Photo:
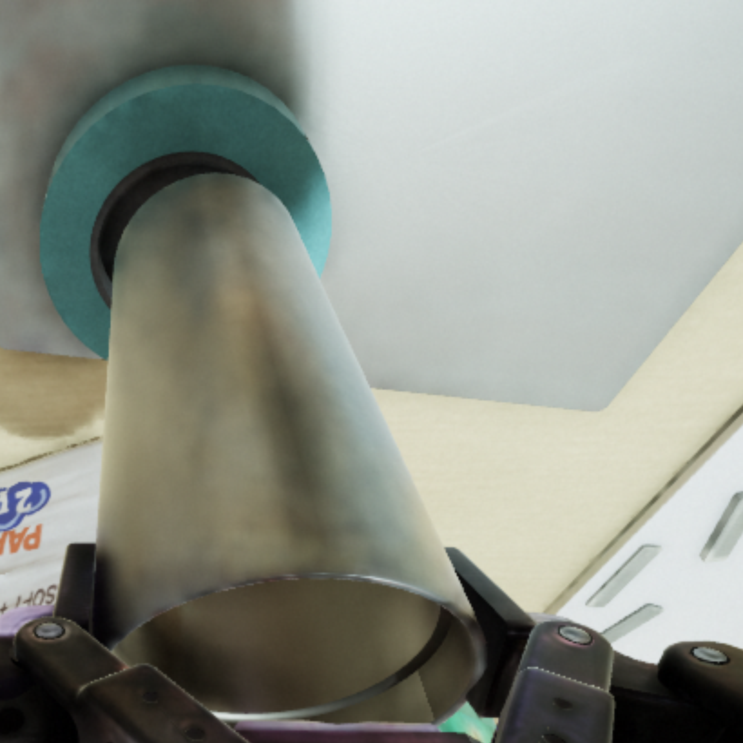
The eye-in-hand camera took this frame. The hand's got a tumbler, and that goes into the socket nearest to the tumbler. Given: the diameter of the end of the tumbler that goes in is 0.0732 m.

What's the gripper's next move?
Move the tumbler 8.1 mm to the left and 5.8 mm further from the camera. Then slide it straight in.
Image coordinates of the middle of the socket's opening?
(183, 255)
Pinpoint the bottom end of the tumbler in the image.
(205, 270)
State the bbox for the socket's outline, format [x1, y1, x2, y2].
[97, 161, 270, 333]
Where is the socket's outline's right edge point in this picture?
(270, 236)
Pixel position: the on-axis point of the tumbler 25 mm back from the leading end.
(210, 301)
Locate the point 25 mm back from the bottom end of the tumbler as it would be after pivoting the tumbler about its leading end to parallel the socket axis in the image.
(210, 302)
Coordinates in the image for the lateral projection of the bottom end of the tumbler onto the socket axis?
(187, 288)
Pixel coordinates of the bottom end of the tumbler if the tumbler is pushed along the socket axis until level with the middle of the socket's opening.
(199, 238)
